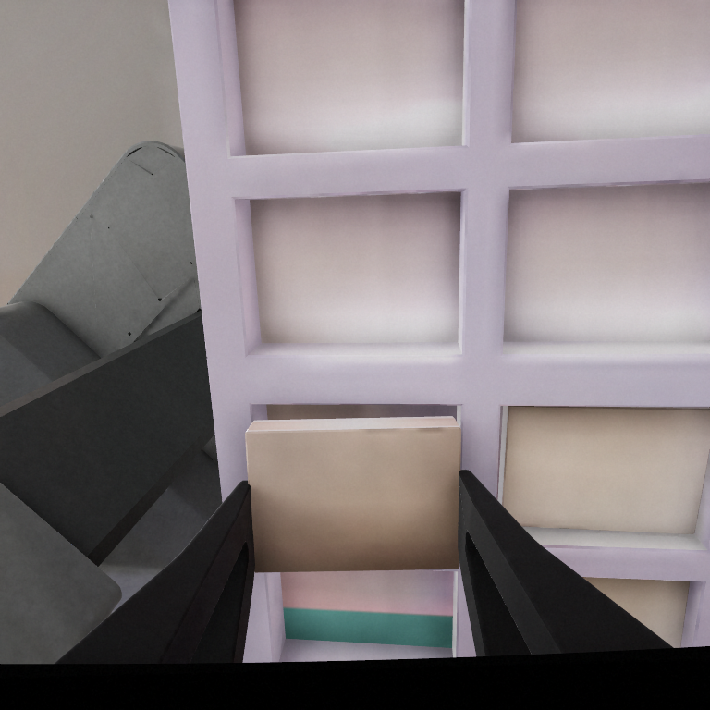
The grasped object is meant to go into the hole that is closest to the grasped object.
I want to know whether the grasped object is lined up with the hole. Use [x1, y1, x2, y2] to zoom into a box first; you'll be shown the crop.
[130, 190, 570, 630]
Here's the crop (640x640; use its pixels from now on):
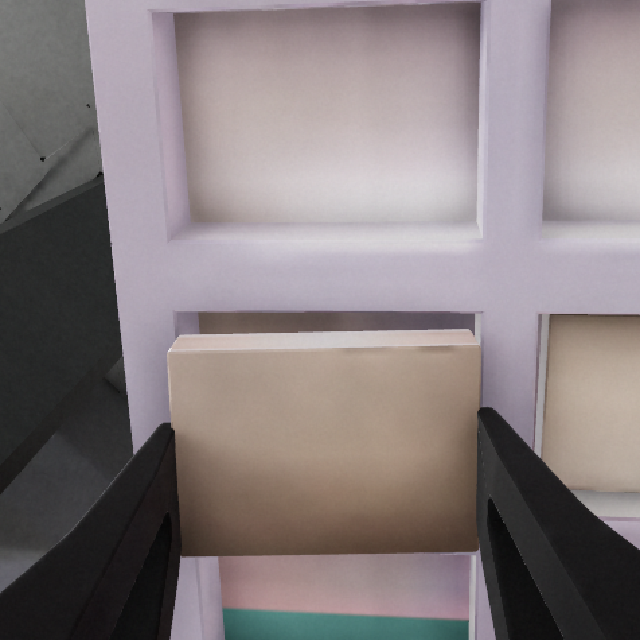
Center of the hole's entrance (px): (328, 414)
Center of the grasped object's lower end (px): (326, 430)
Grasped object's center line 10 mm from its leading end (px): (326, 454)
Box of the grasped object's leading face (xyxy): [177, 328, 470, 527]
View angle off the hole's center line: 29°
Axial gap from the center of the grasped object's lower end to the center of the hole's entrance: 5.5 mm
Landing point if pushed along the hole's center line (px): (329, 415)
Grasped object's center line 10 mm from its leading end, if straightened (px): (320, 460)

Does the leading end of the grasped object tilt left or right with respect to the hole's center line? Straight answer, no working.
Left

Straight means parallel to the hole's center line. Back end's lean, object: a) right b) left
a

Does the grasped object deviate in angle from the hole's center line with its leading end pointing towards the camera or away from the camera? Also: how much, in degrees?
7° away

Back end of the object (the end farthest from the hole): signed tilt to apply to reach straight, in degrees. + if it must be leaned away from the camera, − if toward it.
7°

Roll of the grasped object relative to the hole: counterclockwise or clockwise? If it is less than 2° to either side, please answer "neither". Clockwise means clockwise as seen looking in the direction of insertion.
neither

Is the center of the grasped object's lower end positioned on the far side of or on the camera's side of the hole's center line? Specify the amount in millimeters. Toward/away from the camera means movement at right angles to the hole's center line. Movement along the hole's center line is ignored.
0.3 mm to the far side
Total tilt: 8°
